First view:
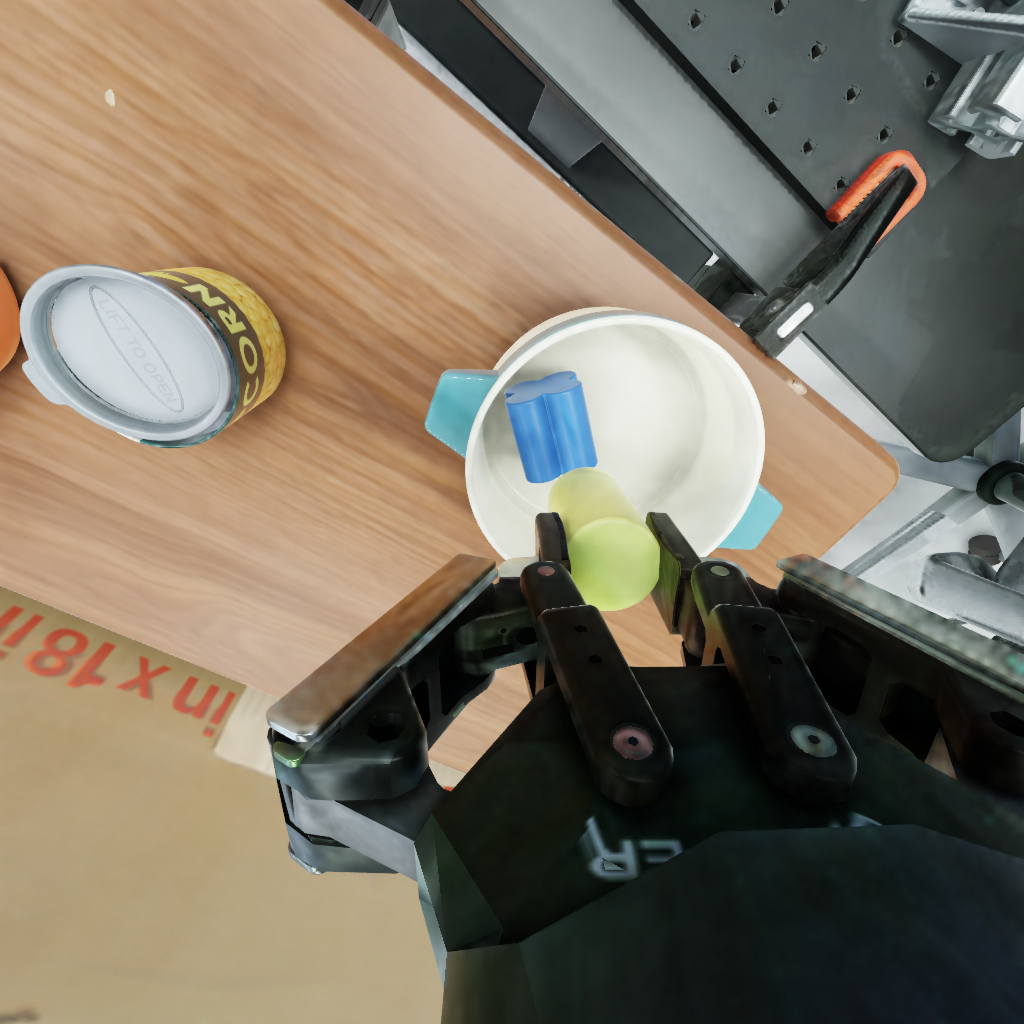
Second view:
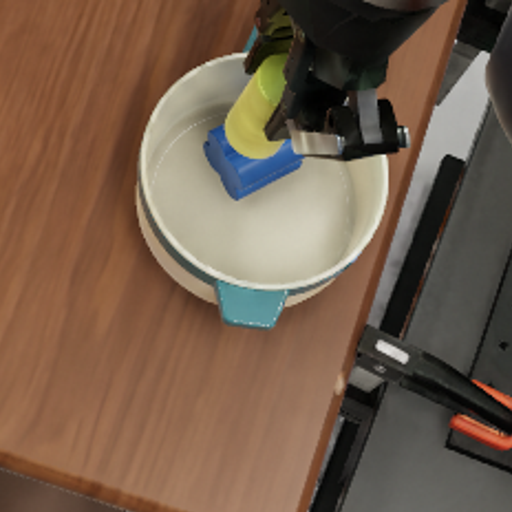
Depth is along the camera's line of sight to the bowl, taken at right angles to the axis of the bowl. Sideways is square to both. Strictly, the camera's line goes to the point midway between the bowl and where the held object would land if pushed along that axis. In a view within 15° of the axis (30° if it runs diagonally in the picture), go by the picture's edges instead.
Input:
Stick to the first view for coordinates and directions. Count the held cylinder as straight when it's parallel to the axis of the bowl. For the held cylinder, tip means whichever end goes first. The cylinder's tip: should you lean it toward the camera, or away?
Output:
toward
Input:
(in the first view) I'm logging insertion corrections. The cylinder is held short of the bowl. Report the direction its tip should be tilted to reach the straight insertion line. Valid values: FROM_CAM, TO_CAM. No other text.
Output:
TO_CAM
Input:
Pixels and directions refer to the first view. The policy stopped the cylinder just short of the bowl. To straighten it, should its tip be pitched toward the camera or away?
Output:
Its tip should be pitched toward the camera.
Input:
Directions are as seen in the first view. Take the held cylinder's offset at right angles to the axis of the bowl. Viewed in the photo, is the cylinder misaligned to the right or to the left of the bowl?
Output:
Left
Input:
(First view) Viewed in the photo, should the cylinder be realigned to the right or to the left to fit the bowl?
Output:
Right
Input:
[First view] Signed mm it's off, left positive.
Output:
16 mm
